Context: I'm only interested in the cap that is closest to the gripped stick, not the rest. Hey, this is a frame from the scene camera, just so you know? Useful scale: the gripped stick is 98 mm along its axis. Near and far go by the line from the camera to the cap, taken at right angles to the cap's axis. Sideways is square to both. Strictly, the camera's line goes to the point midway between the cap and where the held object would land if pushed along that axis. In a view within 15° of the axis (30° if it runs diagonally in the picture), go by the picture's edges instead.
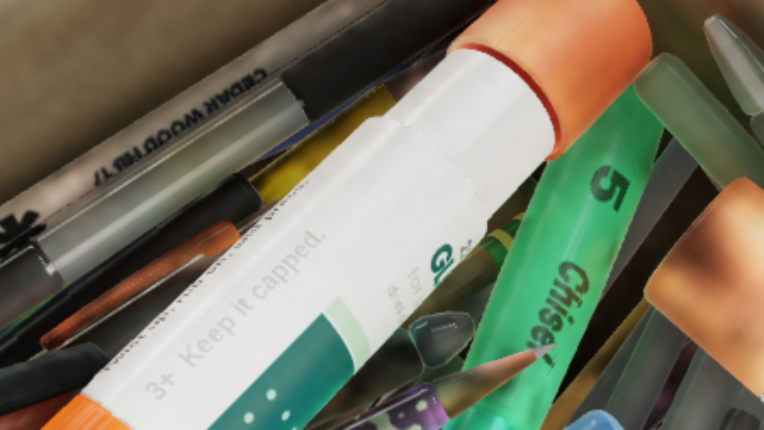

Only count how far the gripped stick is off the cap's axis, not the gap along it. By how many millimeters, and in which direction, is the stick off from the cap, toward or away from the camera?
2 mm toward the camera
